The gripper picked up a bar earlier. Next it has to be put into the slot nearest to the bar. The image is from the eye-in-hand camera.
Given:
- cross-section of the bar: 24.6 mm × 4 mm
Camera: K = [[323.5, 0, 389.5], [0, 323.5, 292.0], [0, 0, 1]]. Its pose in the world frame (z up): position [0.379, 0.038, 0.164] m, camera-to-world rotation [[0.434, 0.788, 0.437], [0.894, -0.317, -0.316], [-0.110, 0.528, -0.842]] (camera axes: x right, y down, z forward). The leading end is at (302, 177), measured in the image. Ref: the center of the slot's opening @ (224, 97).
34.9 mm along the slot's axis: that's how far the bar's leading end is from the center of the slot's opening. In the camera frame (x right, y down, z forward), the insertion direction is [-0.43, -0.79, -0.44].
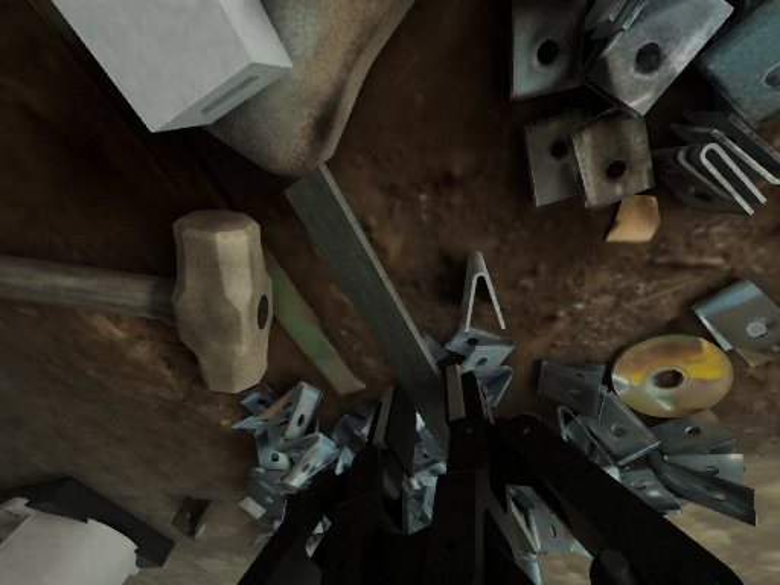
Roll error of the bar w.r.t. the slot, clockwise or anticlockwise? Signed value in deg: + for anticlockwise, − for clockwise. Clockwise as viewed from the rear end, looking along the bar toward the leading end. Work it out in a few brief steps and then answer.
Across its leading end, its midline runs from (286, 190) to (321, 163)
Matched to the slot, that would run from (279, 192) to (327, 161)
So it's rolled about 20° anticlockwise
Answer: 20
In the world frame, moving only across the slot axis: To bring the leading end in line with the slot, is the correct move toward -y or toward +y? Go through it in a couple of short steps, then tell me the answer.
Move to the right ≈ -9.5 mm, along [0.00, 0.90, -0.44]
Move away from the viewer ≈ 2.0 mm, along [0.00, -0.44, -0.90]
y: -9.5 × 0.9 + 2.0 × -0.44 = -9.4 mm
Answer: -y
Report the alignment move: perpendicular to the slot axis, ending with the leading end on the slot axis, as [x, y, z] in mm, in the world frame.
[0.0, -9.4, 2.4]
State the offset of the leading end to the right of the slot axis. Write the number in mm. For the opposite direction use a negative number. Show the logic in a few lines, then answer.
Leading end at (302, 177), slot at (224, 97)
Gap along the axis ≈ 34.9 mm
Pushed straight in, it lands at (248, 83)
Its miss has a component of 27.2 px to the right
Scale that way ≈ 2.85 px/mm
Offset = 27.2 / 2.85 = 9.5 mm
Answer: 9.5
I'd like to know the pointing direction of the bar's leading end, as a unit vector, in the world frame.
[-0.99, -0.07, -0.16]
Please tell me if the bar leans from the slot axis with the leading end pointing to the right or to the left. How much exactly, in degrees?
0°
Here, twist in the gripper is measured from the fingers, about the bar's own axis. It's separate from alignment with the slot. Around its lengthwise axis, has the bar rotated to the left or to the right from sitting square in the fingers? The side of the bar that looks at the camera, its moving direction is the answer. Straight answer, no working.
Left
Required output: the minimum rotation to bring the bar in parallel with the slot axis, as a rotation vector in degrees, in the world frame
[0, 9, -4]
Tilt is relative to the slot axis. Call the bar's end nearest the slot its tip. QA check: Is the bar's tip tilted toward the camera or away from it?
The tip is tilted 10° away from the camera.
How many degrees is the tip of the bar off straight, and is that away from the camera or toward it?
10°, away from the camera
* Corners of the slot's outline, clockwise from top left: (189, 118), (249, 76), (260, 76), (202, 116)
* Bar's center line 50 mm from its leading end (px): (364, 283)
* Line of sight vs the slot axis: 78°
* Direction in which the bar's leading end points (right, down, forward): [-0.47, -0.84, -0.28]
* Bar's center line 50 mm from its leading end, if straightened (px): (362, 278)
